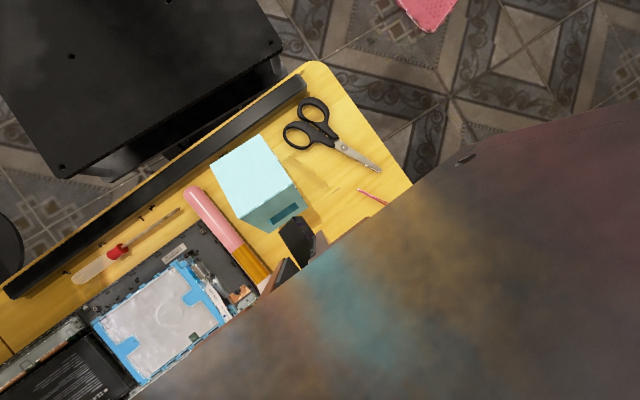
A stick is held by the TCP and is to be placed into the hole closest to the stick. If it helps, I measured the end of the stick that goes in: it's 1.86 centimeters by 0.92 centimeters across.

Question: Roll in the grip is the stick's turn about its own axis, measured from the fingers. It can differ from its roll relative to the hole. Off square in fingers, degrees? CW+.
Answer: -23.8°

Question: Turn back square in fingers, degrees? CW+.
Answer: +23.8°

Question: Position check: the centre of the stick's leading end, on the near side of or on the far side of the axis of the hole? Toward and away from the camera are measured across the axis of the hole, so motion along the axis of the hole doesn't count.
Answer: near side

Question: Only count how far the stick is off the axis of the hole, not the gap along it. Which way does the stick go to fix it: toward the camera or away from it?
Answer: Away from the camera, 6.1 mm.

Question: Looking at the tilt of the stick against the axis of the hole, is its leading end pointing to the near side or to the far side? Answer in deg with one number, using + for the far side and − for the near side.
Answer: 0.0

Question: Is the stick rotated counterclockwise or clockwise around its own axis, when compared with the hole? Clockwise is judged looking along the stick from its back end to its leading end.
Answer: counterclockwise

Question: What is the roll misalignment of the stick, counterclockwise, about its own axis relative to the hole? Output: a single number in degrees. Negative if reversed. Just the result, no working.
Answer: 30.5
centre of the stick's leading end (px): (289, 223)
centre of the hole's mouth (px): (283, 214)
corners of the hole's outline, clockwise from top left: (266, 221), (294, 201), (299, 207), (273, 225)
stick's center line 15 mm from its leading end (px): (300, 241)
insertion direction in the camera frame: [-0.55, -0.76, 0.34]
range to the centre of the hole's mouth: 16.4 cm
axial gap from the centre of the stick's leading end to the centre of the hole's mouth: 10.5 mm
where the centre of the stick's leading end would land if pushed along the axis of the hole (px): (281, 211)
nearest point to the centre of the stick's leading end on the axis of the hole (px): (290, 225)
